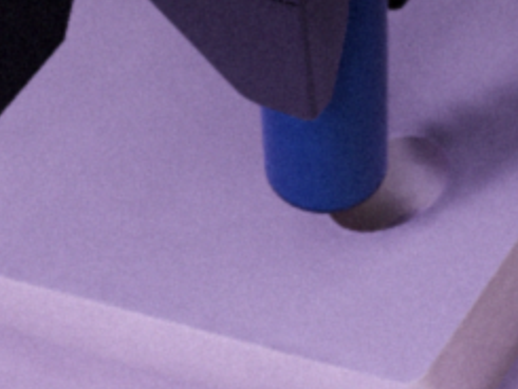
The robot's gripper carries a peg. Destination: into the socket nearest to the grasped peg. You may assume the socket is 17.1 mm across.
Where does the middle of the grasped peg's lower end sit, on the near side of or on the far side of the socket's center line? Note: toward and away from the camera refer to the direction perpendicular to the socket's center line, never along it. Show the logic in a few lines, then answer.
Lower end at (326, 164), socket at (387, 182)
Gap along the axis ≈ 11.7 mm
Pushed straight in, it lands at (357, 226)
Its miss has a component of 25.0 px to the near side
Scale that way ≈ 4.91 px/mm
Offset = 25.0 / 4.91 = 5.1 mm
=> Near side
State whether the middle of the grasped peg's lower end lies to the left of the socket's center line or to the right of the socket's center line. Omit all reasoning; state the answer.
Left
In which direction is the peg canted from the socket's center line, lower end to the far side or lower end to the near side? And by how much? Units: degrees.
18° to the far side
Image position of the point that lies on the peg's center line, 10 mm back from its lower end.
(324, 118)
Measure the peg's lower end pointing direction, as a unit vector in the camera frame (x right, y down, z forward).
[0.08, 0.47, 0.88]
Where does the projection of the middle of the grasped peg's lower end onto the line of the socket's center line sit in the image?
(356, 120)
